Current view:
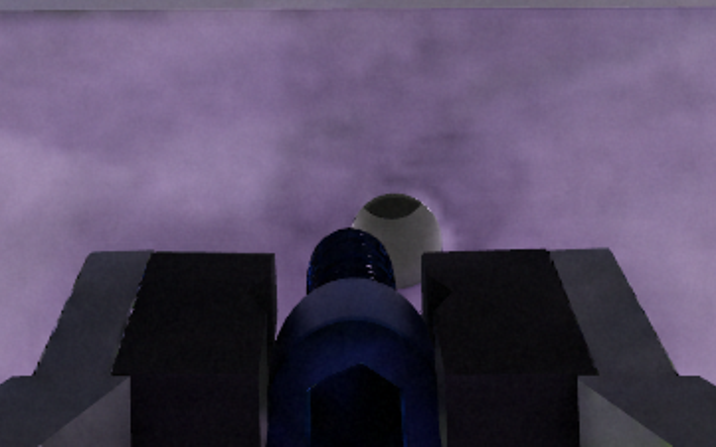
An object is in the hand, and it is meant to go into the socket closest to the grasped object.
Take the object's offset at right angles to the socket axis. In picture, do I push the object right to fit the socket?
Yes
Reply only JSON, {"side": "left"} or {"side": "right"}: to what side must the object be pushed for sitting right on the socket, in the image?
{"side": "right"}
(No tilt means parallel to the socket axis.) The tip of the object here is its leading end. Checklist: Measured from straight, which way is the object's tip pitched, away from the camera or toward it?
The tip is pitched 9° away from the camera.
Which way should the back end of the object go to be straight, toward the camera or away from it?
Away from the camera, by 9°.
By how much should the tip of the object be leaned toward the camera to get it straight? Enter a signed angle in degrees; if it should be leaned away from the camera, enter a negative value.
9°
